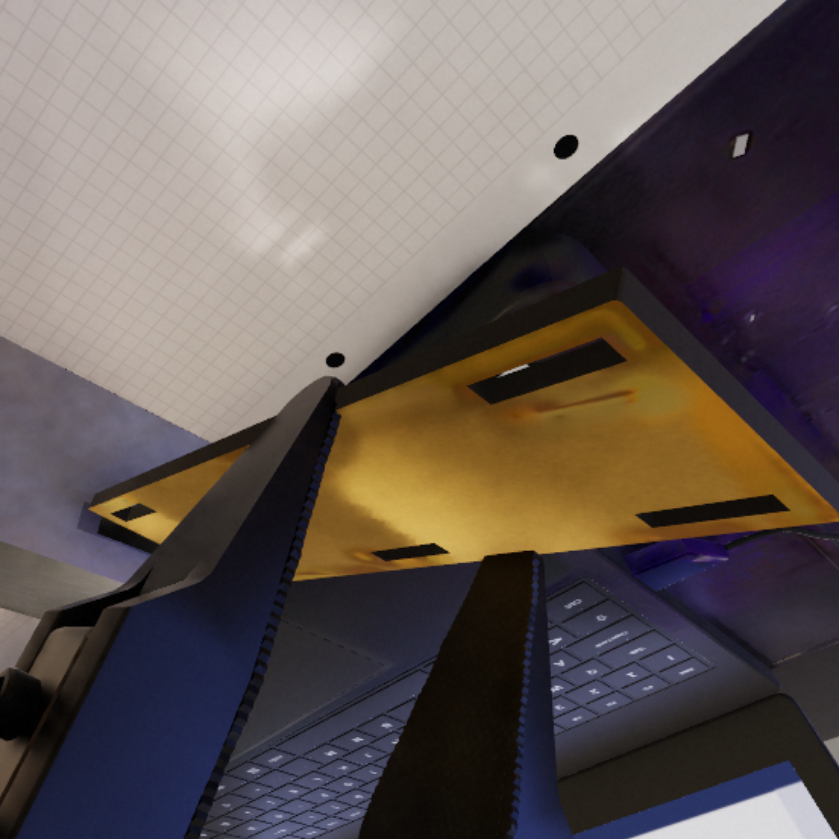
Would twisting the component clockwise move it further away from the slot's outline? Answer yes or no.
Yes
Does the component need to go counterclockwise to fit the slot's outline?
Yes
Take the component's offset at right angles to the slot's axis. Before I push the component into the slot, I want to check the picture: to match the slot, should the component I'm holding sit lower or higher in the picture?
lower
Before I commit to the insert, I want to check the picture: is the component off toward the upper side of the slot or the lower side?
It's off toward the upper side in the picture.
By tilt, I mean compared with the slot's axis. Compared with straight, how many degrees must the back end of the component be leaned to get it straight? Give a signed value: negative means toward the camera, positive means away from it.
+7°
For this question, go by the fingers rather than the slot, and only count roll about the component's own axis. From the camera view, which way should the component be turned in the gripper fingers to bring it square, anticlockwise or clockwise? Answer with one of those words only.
clockwise
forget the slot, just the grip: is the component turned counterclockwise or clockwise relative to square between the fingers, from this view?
counterclockwise
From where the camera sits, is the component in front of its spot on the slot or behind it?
in front
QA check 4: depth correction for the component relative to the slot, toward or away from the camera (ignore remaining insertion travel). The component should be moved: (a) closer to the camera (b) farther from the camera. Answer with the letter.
b
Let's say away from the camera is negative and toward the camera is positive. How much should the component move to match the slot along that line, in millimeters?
-5 mm
